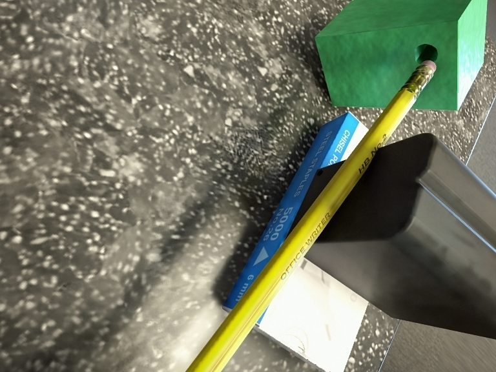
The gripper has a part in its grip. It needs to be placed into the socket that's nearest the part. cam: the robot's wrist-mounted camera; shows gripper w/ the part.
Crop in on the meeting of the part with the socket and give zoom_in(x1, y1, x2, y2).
zoom_in(370, 10, 480, 120)
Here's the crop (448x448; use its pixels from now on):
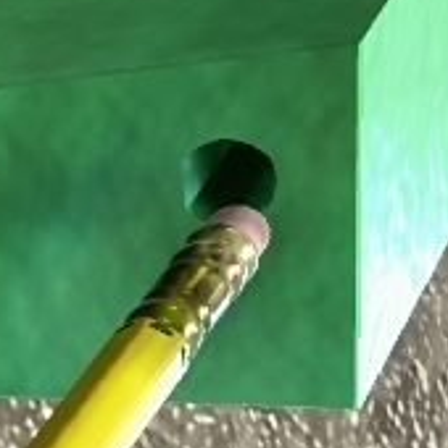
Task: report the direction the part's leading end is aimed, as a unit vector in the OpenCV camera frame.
[0.62, -0.71, 0.33]
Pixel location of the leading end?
[240, 228]
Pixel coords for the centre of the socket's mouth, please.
[224, 183]
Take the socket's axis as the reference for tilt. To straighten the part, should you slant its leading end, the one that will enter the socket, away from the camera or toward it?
away
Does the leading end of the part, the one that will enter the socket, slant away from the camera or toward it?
toward
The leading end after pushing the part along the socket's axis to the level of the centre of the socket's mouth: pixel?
[257, 202]
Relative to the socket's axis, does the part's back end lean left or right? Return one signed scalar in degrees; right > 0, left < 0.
-2
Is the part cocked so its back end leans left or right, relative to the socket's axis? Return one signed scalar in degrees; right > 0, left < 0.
-2
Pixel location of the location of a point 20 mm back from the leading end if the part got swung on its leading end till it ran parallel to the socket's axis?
[167, 339]
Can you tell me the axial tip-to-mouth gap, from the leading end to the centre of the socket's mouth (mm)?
5.2
